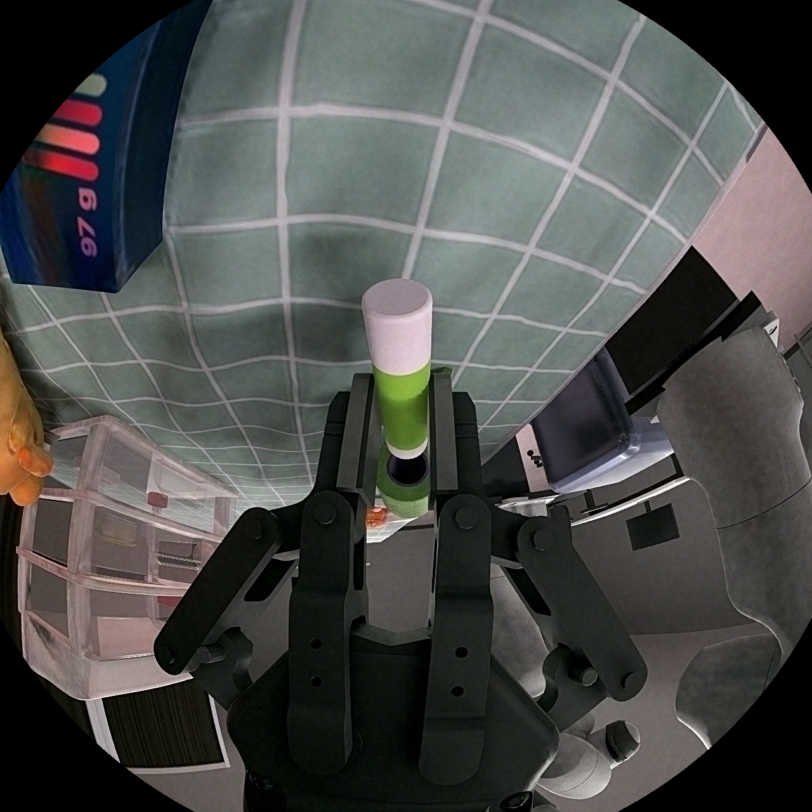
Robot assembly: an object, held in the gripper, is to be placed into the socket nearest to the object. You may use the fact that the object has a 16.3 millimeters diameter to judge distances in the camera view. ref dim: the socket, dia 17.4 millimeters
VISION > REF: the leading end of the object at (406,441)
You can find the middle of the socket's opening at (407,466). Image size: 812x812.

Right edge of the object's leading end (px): (427,440)
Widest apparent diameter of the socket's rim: 37 px
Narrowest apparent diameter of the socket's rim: 34 px
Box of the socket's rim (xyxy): [389, 449, 426, 484]
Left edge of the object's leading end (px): (386,442)
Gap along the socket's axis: 25.7 mm
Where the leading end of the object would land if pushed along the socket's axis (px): (408,462)
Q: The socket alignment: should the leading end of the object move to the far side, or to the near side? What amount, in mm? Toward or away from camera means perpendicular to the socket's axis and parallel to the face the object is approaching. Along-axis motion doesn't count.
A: Near side, 2.0 mm
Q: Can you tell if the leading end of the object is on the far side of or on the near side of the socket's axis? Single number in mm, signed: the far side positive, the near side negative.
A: 2.0
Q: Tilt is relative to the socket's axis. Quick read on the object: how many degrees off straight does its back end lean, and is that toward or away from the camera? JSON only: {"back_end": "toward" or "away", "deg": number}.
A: {"back_end": "away", "deg": 5}
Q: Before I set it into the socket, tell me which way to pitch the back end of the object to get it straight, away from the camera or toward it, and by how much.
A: Toward the camera by 5°
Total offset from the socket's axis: 2.0 mm
